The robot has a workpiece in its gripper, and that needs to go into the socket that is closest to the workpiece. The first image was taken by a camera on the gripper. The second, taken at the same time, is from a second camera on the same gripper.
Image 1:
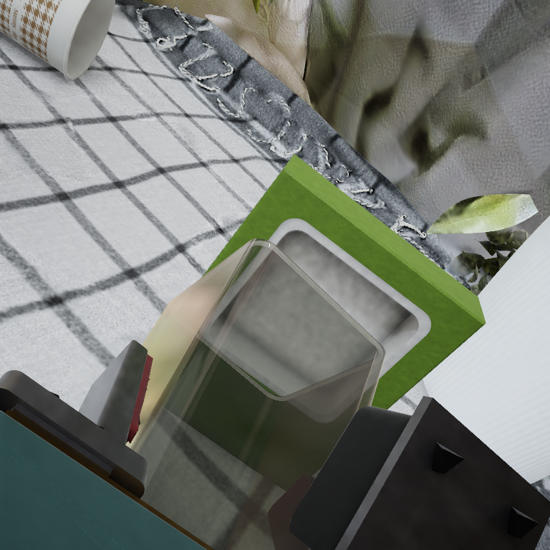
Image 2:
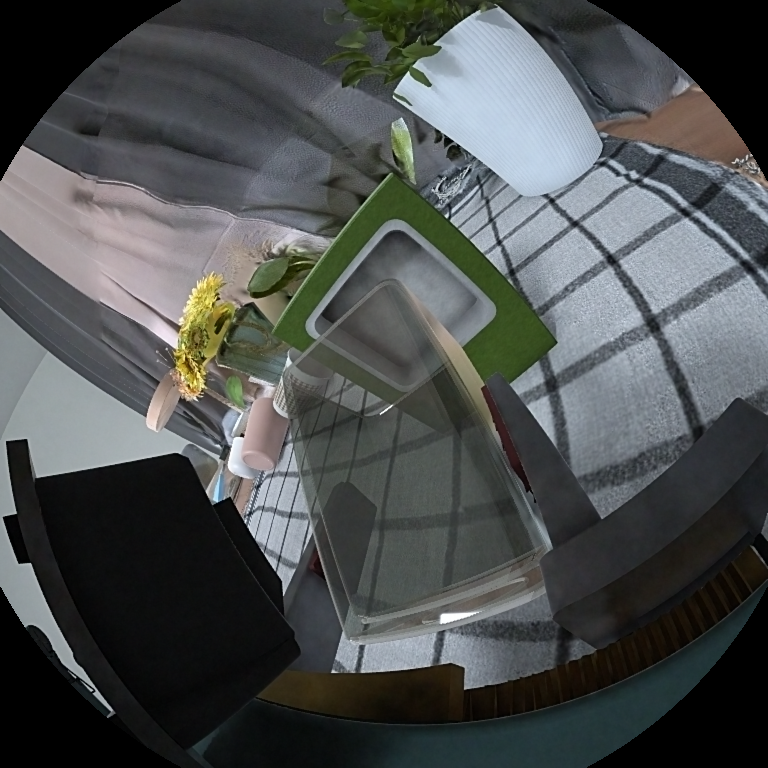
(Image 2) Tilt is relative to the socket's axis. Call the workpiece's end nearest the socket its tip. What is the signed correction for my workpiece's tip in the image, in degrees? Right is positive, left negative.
14°

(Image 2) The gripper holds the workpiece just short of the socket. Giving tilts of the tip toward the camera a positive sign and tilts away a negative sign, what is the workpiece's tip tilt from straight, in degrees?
+11°

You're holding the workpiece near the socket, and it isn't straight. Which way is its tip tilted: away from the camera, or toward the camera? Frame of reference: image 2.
toward

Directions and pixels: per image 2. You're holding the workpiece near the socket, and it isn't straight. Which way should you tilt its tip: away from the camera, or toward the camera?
away

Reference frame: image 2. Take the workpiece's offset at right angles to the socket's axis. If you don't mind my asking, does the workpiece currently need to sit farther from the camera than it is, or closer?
closer

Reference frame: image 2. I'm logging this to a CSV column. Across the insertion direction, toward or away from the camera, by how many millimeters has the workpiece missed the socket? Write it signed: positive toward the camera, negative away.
-9

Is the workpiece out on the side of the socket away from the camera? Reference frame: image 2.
Yes

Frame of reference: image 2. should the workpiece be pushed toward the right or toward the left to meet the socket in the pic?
toward the right

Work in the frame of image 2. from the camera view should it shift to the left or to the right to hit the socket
to the right

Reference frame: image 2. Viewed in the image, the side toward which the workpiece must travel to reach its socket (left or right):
Right

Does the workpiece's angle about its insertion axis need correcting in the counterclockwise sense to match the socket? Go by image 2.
Yes.
